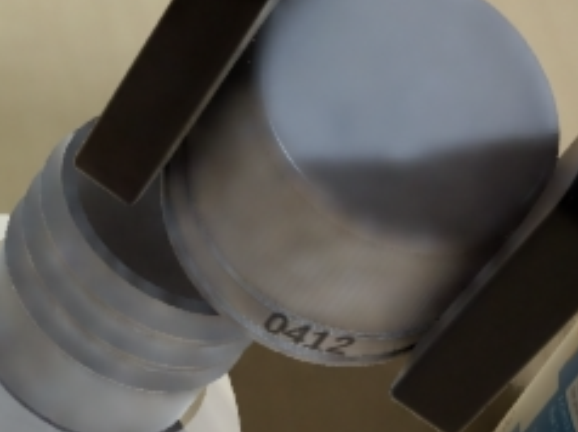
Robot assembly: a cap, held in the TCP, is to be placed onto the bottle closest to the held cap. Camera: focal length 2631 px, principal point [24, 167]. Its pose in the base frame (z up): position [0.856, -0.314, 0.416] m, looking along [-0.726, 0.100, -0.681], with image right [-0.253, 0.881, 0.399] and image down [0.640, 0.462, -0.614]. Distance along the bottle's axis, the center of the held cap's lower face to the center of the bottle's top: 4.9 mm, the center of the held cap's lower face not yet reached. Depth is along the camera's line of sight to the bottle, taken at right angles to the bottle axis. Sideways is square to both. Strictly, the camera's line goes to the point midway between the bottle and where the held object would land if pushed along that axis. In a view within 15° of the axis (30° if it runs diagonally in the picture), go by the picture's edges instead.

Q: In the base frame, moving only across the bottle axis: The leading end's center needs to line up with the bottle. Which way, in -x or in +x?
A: +x
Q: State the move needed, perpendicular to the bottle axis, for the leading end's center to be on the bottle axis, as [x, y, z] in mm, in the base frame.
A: [3.5, -12.1, 0.0]
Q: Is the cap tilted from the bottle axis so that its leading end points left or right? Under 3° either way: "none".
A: none
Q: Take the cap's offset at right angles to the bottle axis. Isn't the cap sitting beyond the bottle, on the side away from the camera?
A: Yes
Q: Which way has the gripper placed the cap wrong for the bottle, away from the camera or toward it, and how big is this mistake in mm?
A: Away from the camera, 6 mm.
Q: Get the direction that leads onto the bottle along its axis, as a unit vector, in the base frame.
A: [0.00, 0.00, -1.00]
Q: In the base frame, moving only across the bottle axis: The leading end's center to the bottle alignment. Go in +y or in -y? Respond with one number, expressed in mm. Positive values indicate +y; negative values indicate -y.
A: -12
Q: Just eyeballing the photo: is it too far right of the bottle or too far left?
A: It's too far right.
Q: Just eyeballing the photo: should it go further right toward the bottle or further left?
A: It should go further left.
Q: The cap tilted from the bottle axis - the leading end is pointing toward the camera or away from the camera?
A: Away
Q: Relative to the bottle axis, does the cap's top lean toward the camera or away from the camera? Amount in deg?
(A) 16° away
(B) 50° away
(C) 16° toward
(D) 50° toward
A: C
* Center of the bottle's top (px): [179, 209]
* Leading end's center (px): [319, 213]
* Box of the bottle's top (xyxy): [61, 108, 294, 316]
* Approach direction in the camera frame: [-0.40, 0.61, 0.68]
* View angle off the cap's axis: 34°
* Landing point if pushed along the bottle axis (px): [296, 243]
